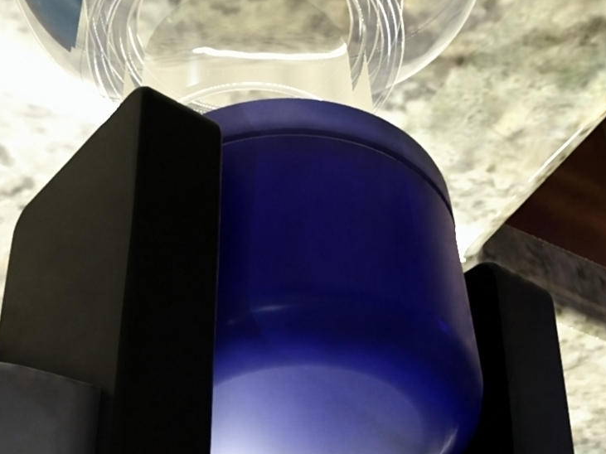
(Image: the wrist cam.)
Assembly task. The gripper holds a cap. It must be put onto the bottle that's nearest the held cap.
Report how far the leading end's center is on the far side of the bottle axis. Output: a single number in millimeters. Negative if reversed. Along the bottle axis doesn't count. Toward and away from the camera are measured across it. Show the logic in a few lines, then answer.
Leading end at [279, 227], bottle at [249, 177]
Gap along the axis ≈ 8.9 mm
Pushed straight on, it lands at [276, 160]
Its miss has a component of 15.8 px toward the camera
Scale that way ≈ 7.67 px/mm
Offset = 15.8 / 7.67 = 2.1 mm
Final answer: -2.1
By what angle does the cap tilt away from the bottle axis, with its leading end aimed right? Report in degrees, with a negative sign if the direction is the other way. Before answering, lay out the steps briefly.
Leading end at [279, 227]
20 mm back along its center line: [292, 408]
If it were straight, that would be at [288, 408]
The difference has a component of 4.1 px right
At about 12.63 px/mm, that's 4.1 / 12.63 = 0.3 mm
Its tail end leans asin(0.3 / 20) = 1° that way, so its leading end points left
Final answer: -1
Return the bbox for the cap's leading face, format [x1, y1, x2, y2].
[107, 95, 449, 335]
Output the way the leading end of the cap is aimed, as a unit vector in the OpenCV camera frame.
[-0.04, -0.74, 0.68]
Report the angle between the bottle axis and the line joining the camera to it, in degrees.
43°
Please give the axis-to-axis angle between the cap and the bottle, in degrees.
1°
